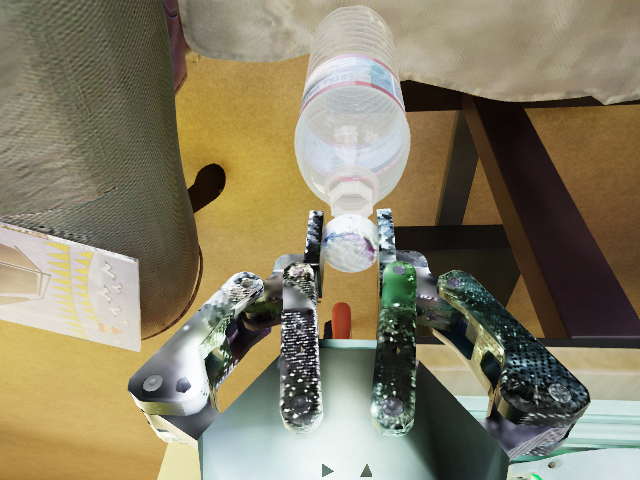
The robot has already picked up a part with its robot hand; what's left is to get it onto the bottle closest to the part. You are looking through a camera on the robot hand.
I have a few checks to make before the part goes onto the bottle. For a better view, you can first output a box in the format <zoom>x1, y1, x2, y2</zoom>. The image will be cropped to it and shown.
<zoom>290, 160, 420, 290</zoom>
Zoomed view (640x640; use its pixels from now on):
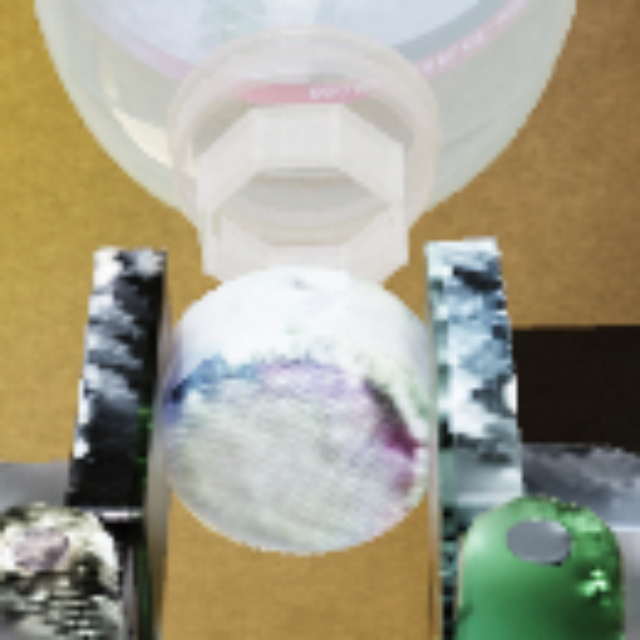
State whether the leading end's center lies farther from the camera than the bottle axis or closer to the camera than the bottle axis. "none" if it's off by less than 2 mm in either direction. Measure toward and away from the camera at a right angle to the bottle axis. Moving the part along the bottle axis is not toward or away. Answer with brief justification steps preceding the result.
Leading end at [299, 382], bottle at [302, 235]
Gap along the axis ≈ 14.2 mm
Pushed straight on, it lands at [300, 279]
Its miss has a component of 44.6 px farther from the camera
Scale that way ≈ 7.43 px/mm
Offset = 44.6 / 7.43 = 6.0 mm
Answer: farther
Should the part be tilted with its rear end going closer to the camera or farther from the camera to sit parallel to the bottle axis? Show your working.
If it were straight, the part would be seen about 46° from end-on
It's seen about 37° from end-on
Its rear end leans 46 - 37 = 9° closer to the camera, so its leading end points farther from the camera
Answer: farther
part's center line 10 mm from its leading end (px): [298, 448]
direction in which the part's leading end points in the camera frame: [0.07, -0.60, 0.79]
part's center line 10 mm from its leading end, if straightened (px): [299, 461]
